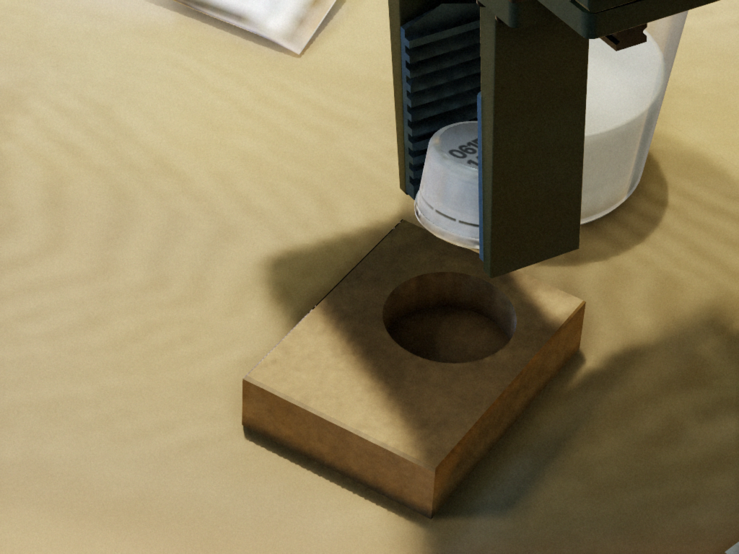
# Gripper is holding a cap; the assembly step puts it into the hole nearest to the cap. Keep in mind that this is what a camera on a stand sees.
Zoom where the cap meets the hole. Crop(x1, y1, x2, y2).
crop(310, 130, 630, 450)
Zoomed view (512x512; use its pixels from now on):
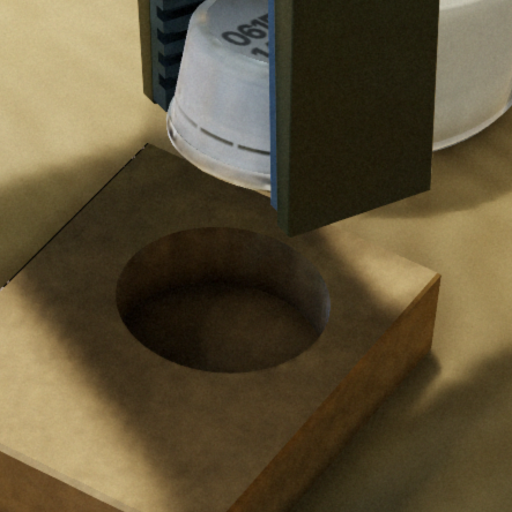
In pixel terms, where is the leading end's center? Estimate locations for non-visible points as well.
[272, 143]
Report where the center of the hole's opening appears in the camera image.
[223, 298]
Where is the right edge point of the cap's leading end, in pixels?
[379, 158]
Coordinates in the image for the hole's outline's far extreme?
[229, 227]
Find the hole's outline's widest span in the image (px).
214 px
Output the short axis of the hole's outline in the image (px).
144 px
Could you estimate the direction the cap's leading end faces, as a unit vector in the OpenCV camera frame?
[-0.11, 0.86, 0.50]
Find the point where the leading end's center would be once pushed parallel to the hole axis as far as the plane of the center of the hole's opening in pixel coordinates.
[258, 288]
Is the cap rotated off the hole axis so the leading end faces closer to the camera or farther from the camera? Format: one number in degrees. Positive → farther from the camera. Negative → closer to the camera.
-11.9
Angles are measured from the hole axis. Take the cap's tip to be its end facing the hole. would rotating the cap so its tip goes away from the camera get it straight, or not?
yes
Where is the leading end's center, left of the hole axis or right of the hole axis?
right
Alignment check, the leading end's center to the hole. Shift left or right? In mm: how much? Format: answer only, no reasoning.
left, 5 mm
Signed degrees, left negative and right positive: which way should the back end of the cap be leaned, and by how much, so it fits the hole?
-3.0°
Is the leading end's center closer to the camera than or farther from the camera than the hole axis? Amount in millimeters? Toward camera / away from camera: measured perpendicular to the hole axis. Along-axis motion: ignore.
farther, 3 mm
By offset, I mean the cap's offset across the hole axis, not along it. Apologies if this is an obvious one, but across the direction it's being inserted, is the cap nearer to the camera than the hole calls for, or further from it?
further
